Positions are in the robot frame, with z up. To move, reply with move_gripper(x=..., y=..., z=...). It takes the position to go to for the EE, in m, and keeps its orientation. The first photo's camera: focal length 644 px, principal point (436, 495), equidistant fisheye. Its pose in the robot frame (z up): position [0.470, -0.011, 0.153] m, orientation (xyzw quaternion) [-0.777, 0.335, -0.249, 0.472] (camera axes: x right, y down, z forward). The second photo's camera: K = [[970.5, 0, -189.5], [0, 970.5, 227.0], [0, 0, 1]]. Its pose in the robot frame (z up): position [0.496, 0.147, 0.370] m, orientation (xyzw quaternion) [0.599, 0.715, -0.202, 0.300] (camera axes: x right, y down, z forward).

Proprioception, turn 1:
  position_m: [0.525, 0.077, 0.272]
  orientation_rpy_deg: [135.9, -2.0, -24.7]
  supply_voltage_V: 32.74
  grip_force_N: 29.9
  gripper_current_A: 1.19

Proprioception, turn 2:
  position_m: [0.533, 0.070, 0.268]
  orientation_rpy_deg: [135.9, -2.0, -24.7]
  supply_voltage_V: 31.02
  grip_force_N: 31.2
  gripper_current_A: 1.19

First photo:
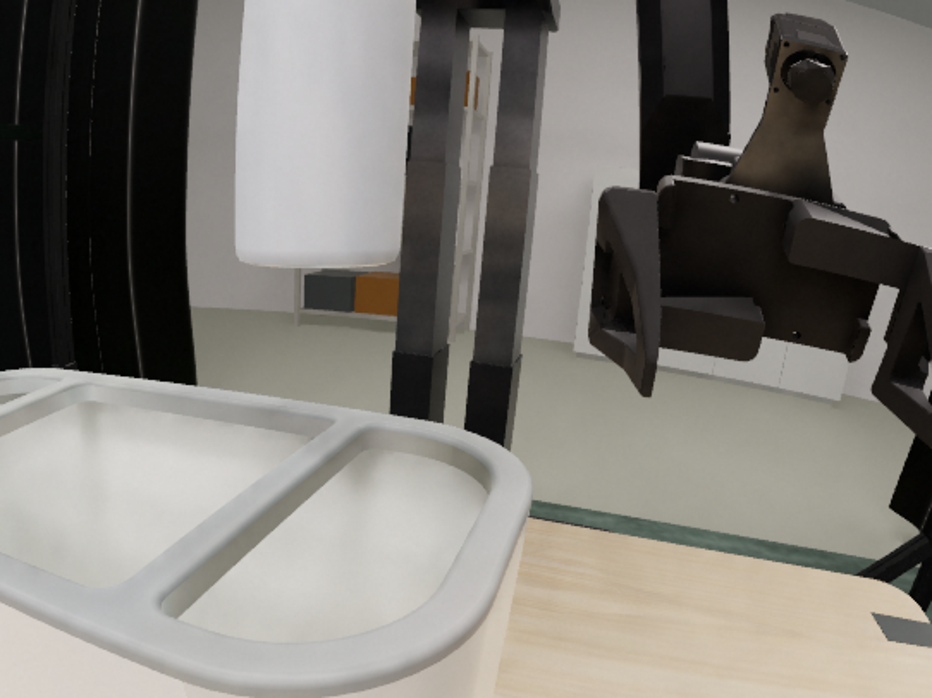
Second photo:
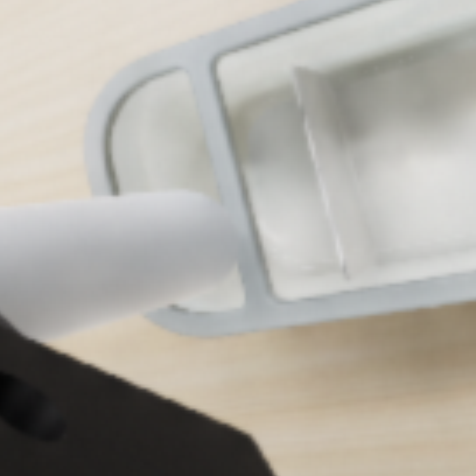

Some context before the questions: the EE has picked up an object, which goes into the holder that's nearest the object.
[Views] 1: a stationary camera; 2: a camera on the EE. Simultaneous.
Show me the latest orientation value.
[135.9, -2.0, -24.7]
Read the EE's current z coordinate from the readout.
0.268
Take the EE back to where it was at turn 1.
move_gripper(x=0.525, y=0.077, z=0.272)
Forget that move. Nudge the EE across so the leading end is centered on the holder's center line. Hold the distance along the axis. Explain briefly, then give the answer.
Now at [0.533, 0.070, 0.268]
Move by [-0.005, -0.020, 0.000]
x: 0.533 - 0.005 = 0.528
y: 0.070 - 0.020 = 0.050
z: 0.268 + 0.000 = 0.268
So: move_gripper(x=0.528, y=0.050, z=0.268)
